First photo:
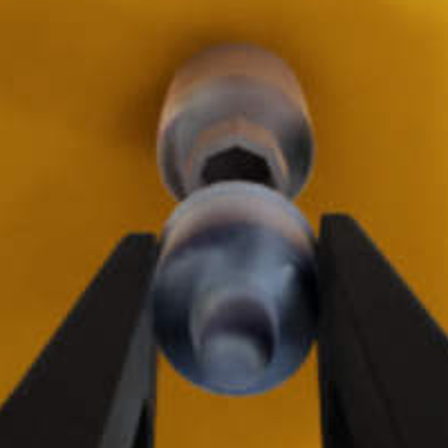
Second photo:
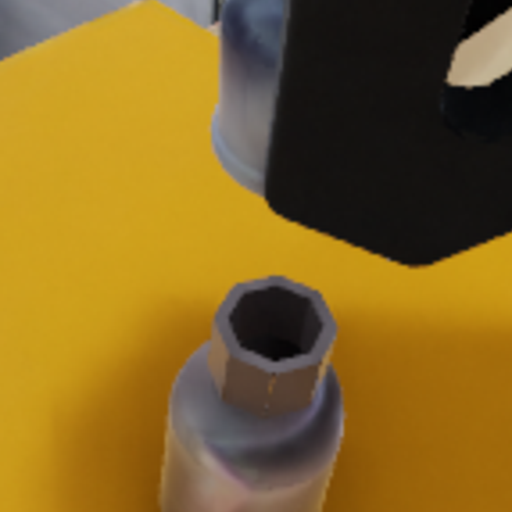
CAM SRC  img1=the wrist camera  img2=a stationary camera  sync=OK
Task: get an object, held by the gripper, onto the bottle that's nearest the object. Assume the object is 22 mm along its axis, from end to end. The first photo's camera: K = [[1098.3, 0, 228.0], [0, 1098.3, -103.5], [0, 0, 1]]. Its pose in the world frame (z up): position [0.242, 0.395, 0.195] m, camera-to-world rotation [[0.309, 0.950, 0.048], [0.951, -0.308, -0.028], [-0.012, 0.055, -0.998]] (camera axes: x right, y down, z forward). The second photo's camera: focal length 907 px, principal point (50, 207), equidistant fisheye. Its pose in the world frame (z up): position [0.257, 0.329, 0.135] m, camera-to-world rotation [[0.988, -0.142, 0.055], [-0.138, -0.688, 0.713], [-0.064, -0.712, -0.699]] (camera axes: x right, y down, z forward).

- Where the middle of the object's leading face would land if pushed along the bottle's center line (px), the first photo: (239, 188)
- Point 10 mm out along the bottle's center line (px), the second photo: (288, 255)
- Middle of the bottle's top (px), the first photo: (236, 185)
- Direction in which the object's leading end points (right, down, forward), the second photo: [0.11, 0.71, 0.70]
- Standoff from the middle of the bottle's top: 23.7 mm
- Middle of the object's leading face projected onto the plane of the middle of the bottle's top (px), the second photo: (279, 319)
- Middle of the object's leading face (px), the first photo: (239, 264)

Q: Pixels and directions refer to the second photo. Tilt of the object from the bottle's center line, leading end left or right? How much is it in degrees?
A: Right, 3°

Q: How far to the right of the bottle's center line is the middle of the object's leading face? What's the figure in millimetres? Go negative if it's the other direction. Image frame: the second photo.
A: 0.3
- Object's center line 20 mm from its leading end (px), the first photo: (236, 347)
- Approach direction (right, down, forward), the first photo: [0.01, -0.05, 1.00]
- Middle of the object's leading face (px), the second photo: (312, 140)
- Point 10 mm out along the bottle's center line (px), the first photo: (235, 213)
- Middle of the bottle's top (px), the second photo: (275, 322)
